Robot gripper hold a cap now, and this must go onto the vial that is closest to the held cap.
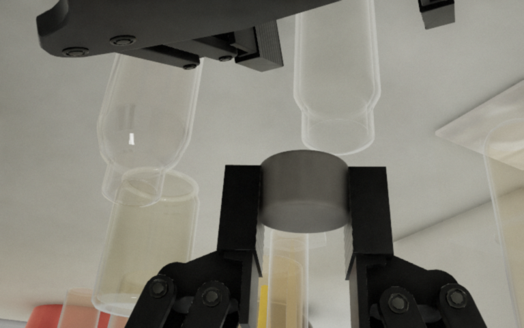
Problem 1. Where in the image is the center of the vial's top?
[338, 143]

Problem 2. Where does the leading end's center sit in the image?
[303, 169]

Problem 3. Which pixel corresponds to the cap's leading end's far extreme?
[305, 186]

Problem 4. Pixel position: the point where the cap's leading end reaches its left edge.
[258, 169]

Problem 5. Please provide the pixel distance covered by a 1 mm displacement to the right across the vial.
4.5

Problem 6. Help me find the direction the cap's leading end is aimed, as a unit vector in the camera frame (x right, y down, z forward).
[0.05, -0.90, 0.43]

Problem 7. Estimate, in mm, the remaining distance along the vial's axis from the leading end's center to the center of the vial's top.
4.7 mm

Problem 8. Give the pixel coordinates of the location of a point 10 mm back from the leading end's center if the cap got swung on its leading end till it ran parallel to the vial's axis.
[303, 209]

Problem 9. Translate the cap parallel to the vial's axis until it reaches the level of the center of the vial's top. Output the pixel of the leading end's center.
[303, 151]

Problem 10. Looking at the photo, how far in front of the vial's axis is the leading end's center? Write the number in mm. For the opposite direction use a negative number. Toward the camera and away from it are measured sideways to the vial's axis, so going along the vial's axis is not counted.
-3.3

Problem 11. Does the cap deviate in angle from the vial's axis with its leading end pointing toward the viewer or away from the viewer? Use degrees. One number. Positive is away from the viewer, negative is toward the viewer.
-3

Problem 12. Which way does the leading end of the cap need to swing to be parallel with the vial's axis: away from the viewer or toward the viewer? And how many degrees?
3° away
